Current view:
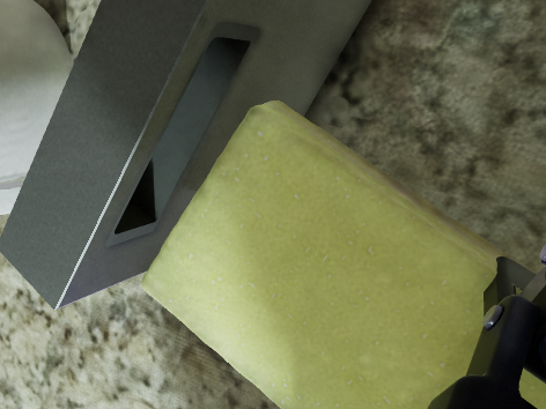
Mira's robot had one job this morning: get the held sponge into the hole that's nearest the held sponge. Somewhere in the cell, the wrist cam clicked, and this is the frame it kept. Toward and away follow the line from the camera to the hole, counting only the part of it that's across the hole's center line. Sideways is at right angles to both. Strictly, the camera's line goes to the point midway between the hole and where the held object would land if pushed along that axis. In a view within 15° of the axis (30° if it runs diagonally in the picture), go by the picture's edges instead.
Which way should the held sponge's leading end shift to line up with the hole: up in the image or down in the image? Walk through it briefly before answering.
Leading end at (203, 192), hole at (181, 139)
Gap along the axis ≈ 14.9 mm
Pushed straight in, it lands at (168, 164)
Its miss has a component of 27.2 px down in the image
Scale that way ≈ 3.2 px/mm
Offset = 27.2 / 3.2 = 8.5 mm
Final answer: up
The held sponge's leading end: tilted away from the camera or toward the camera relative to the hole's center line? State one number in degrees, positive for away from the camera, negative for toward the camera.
-9
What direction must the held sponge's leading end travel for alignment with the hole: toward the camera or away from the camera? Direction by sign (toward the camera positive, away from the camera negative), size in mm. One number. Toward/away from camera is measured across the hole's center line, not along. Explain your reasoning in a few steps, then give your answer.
Leading end at (203, 192), hole at (181, 139)
Gap along the axis ≈ 14.9 mm
Pushed straight in, it lands at (168, 164)
Its miss has a component of 5.6 px away from the camera
Scale that way ≈ 1.35 px/mm
Offset = 5.6 / 1.35 = 4.1 mm
Final answer: 4.1
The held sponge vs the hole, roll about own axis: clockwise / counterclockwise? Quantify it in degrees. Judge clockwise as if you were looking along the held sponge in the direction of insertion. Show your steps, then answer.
Across its leading end, its midline runs from (153, 273) to (260, 100)
Matched to the hole, that would run from (153, 273) to (260, 100)
So it's rolled about 0°
Final answer: 0 deg
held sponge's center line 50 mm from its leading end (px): (342, 299)
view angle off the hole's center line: 65 deg
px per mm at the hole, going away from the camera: 1.4
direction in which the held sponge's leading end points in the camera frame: [-0.77, -0.57, 0.30]
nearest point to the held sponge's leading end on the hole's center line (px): (216, 166)
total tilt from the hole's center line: 9 deg
